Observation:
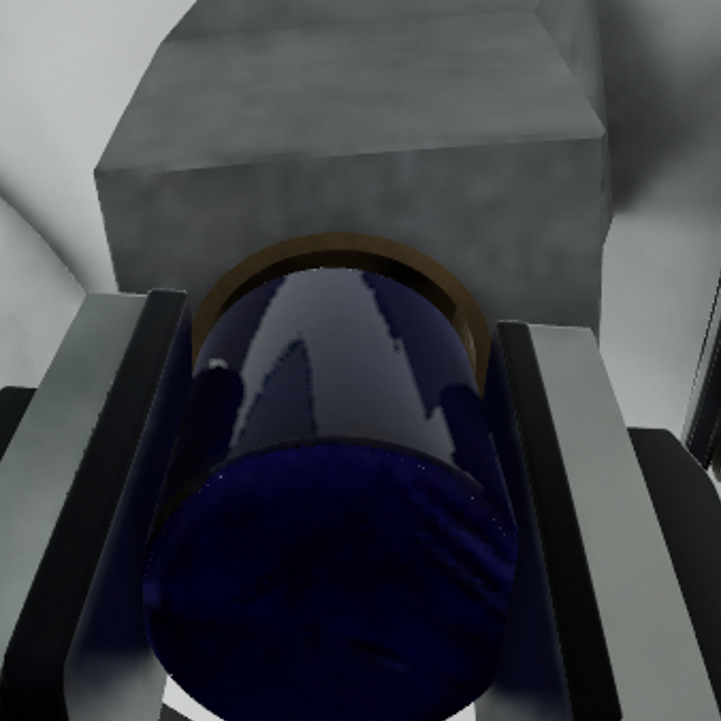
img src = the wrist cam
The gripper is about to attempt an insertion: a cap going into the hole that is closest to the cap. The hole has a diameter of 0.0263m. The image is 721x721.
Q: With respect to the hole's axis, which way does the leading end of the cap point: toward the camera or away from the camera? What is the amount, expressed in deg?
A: away, 8°
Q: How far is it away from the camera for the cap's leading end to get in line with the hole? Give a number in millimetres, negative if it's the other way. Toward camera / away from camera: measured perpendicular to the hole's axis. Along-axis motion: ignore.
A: 9
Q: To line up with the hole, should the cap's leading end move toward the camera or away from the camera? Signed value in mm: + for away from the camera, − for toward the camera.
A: 9
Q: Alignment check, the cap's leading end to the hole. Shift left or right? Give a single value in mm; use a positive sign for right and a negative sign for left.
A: 1
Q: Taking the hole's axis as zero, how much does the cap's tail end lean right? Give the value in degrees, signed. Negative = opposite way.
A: 0
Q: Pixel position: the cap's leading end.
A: (333, 398)
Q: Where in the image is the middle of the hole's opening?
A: (339, 371)
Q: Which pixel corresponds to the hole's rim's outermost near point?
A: (340, 249)
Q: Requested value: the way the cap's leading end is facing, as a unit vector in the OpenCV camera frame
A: [-0.05, -0.41, 0.91]
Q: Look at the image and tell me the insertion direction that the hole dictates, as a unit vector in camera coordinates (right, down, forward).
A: [-0.04, -0.53, 0.85]
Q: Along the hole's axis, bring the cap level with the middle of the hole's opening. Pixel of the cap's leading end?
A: (334, 289)
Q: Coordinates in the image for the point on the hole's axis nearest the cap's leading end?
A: (339, 486)
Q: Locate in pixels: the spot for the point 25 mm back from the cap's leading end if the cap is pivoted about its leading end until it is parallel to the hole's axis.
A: (331, 636)
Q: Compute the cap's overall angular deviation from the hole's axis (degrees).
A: 8°
